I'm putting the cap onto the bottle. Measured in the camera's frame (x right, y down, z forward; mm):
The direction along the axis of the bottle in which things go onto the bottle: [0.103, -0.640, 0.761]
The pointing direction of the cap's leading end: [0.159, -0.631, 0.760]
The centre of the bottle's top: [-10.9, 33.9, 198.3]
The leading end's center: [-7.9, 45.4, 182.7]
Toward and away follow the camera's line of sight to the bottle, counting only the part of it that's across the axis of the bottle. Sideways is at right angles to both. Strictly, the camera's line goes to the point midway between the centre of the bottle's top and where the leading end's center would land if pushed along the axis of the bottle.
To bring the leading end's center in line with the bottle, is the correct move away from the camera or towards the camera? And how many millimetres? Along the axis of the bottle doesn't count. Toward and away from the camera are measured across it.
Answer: 1.9 mm away

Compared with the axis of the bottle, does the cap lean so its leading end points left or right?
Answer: Right

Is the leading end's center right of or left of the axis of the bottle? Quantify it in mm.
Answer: 4.8 mm right
